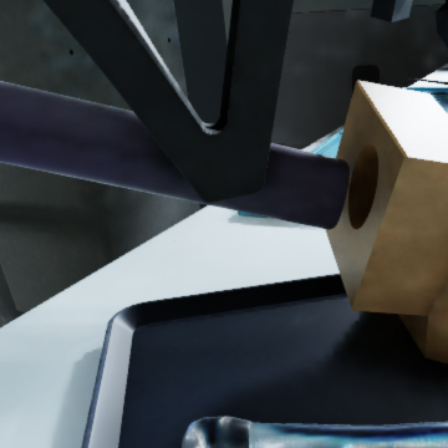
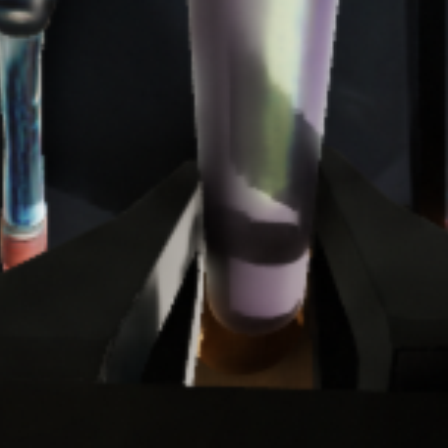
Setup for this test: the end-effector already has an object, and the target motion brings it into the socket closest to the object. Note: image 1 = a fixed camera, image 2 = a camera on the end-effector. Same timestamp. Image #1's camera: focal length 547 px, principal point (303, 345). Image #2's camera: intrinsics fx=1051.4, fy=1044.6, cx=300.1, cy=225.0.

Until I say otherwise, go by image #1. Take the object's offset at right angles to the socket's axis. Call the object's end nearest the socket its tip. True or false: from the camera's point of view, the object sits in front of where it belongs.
False
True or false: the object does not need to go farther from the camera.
True
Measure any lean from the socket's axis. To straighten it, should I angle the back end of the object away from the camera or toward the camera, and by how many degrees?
Toward the camera, 6.1 degrees
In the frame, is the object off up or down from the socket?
down
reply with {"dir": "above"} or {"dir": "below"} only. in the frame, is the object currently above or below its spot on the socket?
{"dir": "below"}
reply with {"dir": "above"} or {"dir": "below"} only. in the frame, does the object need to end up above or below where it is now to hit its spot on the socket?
{"dir": "above"}
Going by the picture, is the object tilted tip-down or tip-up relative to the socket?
tip-down
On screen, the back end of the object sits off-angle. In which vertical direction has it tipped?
Up
